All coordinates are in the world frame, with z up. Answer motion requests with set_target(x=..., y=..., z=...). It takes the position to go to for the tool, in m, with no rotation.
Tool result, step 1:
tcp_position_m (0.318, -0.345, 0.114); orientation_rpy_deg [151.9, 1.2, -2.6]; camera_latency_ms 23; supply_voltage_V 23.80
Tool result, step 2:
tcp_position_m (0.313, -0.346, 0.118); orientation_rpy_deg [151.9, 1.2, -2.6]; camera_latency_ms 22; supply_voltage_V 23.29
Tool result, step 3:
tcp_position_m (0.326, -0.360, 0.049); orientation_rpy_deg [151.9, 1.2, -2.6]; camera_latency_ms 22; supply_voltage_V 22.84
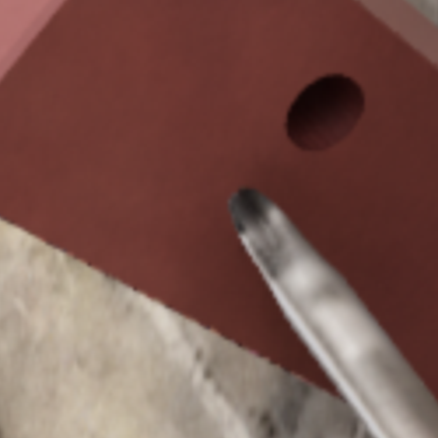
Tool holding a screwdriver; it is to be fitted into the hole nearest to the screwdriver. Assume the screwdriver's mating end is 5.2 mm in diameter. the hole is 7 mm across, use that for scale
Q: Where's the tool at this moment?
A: (0.326, -0.360, 0.049)
